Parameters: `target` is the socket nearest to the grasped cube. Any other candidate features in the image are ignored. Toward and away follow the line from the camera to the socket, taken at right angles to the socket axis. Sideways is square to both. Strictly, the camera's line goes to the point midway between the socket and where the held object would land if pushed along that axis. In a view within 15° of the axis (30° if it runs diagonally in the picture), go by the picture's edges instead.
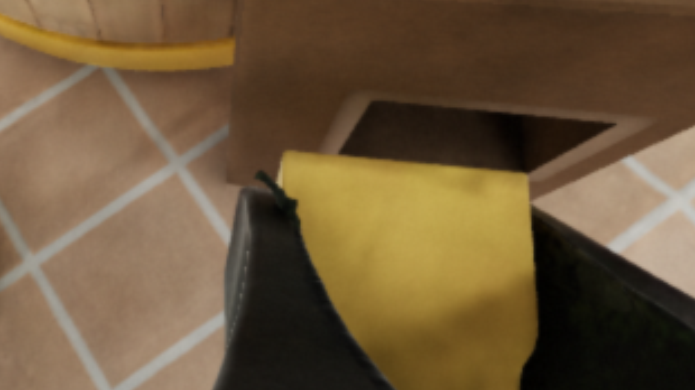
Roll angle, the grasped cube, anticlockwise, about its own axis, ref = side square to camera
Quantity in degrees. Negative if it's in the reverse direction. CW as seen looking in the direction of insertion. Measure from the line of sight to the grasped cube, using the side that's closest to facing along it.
-9

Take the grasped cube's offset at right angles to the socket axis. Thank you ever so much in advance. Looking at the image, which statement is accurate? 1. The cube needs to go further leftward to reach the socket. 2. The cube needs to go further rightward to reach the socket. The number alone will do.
2

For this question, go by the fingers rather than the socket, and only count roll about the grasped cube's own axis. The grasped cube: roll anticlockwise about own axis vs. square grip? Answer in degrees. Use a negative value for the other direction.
13

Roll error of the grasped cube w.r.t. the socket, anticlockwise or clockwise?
Anticlockwise

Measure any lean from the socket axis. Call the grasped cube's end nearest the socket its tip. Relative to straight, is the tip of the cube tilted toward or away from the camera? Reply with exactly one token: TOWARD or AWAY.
TOWARD

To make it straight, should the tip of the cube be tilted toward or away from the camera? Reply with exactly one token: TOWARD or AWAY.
AWAY

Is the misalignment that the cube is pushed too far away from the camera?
No

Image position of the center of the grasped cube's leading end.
(382, 178)

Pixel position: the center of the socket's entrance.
(456, 141)

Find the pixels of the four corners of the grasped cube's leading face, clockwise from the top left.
(283, 149), (530, 171), (463, 202), (275, 183)

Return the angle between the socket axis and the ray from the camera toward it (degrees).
74

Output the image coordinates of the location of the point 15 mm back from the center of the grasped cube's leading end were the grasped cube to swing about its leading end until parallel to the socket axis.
(381, 269)

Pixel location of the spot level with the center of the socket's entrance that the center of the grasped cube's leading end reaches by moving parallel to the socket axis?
(382, 118)

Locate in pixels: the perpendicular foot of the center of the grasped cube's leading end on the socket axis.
(458, 199)
